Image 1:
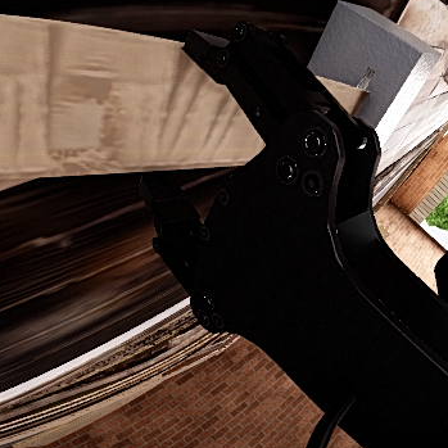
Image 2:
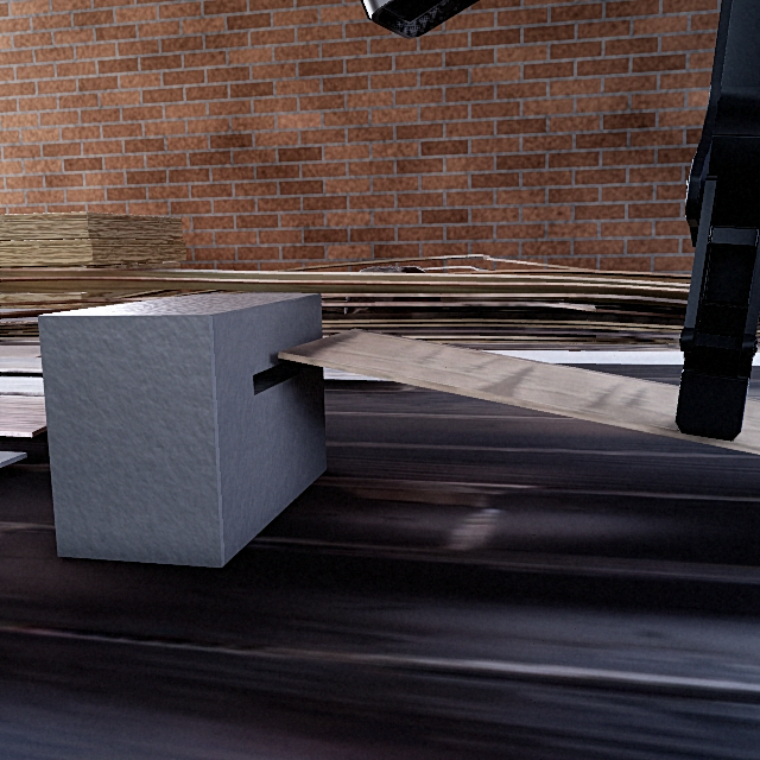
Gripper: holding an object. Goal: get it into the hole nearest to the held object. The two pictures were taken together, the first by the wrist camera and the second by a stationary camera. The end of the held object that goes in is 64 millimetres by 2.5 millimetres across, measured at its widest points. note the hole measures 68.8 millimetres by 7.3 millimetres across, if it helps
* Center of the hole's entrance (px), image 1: x=351, y=105
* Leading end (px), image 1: x=347, y=126
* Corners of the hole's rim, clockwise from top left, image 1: x=368, y=66, x=375, y=72, x=336, y=139, x=330, y=134
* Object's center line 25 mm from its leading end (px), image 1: x=330, y=124
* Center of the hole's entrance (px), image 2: x=285, y=371
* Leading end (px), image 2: x=320, y=341
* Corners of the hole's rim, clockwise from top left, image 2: x=253, y=375, x=311, y=350, x=312, y=367, x=253, y=395
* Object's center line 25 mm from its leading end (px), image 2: x=376, y=352
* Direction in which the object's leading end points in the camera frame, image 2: [-0.91, -0.18, 0.38]
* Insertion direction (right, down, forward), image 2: [-0.98, -0.02, 0.22]
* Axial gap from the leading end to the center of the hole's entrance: 10.9 mm
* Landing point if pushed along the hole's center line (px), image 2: x=293, y=341
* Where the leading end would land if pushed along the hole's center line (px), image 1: x=354, y=123
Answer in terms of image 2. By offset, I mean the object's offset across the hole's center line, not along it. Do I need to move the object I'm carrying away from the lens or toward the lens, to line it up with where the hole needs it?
I need to move it toward the lens.
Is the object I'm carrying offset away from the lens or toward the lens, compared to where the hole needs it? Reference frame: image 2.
It's offset away from the lens.
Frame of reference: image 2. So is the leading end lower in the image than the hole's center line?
No
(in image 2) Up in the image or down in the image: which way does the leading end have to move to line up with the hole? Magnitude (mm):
11.7 mm down
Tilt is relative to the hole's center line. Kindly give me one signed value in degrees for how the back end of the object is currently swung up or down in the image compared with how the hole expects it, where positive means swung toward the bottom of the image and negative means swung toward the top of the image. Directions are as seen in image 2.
+9°
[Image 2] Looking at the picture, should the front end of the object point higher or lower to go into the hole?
lower
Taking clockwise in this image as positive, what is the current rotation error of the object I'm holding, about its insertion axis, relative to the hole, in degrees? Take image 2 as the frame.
-3°
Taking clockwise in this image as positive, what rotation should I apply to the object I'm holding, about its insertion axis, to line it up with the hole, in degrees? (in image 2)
+3°
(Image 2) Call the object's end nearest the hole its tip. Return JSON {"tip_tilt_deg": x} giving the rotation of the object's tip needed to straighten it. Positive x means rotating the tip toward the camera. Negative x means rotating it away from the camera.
{"tip_tilt_deg": 10}
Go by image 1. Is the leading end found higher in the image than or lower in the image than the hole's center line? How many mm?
15.0 mm lower
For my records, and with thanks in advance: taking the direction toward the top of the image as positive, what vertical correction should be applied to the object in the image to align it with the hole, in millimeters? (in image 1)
+15.0 mm
